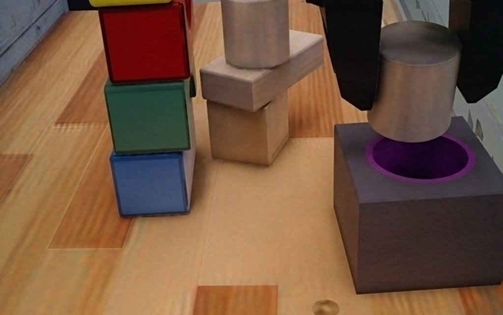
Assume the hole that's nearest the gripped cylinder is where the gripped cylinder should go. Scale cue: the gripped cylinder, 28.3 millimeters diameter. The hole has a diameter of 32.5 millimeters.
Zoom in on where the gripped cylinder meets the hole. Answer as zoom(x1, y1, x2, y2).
zoom(263, 0, 503, 240)
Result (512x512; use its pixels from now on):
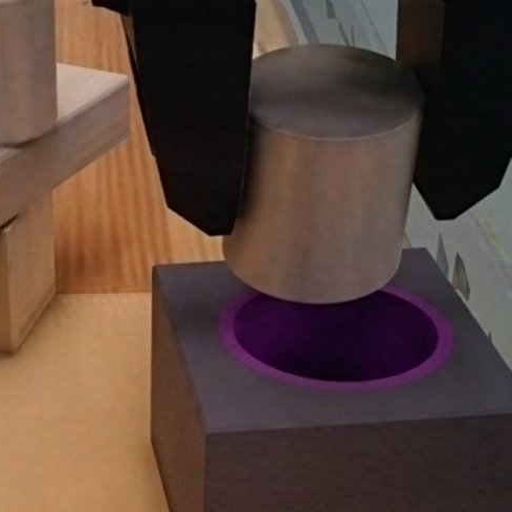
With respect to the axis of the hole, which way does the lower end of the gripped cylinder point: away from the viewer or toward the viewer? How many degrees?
away, 9°
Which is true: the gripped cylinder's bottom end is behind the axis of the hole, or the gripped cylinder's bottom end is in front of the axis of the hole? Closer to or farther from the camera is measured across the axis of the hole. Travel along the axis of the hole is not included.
behind
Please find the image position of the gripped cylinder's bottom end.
(310, 252)
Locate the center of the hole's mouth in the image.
(334, 329)
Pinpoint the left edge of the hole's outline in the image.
(233, 322)
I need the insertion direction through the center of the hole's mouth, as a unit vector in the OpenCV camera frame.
[0.05, 0.87, 0.50]
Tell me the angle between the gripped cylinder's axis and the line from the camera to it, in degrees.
55°
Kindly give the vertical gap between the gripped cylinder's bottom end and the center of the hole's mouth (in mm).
11 mm
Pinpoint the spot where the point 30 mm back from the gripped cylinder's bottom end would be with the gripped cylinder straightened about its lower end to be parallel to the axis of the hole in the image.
(321, 75)
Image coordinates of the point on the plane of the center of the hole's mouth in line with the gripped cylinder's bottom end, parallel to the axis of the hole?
(306, 310)
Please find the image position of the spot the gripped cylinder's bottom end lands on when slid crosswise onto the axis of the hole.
(338, 270)
